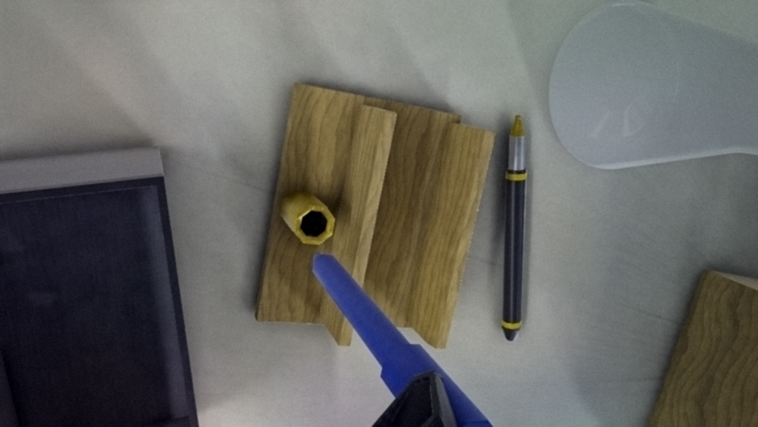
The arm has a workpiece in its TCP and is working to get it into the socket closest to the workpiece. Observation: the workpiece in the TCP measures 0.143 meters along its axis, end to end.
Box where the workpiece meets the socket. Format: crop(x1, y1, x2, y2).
crop(200, 180, 350, 330)
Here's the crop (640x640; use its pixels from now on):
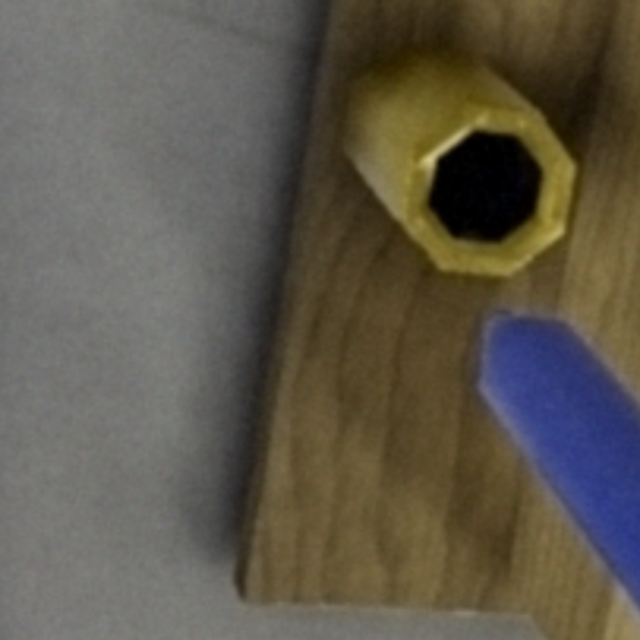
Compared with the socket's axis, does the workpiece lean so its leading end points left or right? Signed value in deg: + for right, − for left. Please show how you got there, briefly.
Leading end at [496, 321]
30 mm back along its center line: [580, 427]
If it were straight, that would be at [586, 430]
The difference has a component of 5.6 px left
At about 11.23 px/mm, that's 5.6 / 11.23 = 0.5 mm
Its rear end leans asin(0.5 / 30) = 1° that way, so its leading end points right
Answer: 1
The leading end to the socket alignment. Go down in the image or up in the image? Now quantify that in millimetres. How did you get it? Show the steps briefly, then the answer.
Leading end at [496, 321], socket at [489, 190]
Gap along the axis ≈ 9.2 mm
Pushed straight in, it lands at [472, 292]
Its miss has a component of 99.8 px down in the image
Scale that way ≈ 9.67 px/mm
Offset = 99.8 / 9.67 = 10.3 mm
Answer: up, 10.3 mm
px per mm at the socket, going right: 9.9
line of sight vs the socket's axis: 22°
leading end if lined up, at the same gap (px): [513, 216]
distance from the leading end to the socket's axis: 10.5 mm
